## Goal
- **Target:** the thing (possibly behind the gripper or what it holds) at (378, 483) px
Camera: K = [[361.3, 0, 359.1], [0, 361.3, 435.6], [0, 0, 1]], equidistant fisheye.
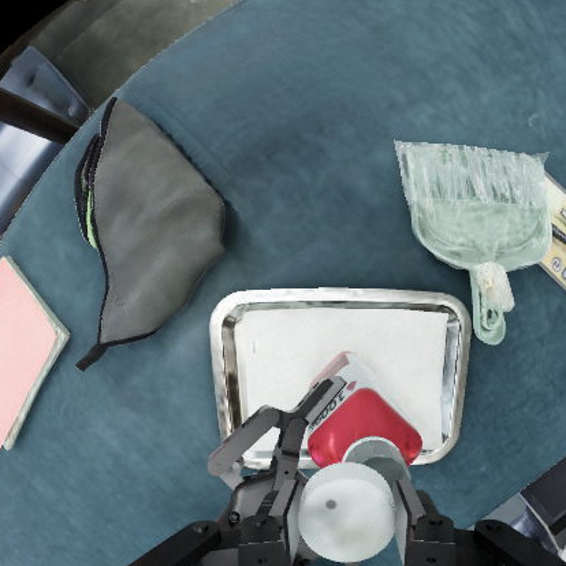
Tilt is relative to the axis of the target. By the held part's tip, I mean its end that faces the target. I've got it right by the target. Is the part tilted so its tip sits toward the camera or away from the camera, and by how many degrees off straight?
Tip away from the camera, 7°

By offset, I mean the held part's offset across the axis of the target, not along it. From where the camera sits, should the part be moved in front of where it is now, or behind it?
behind

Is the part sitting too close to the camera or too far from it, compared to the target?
Too close

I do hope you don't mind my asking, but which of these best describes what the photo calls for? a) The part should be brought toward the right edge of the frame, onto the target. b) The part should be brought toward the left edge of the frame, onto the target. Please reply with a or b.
a
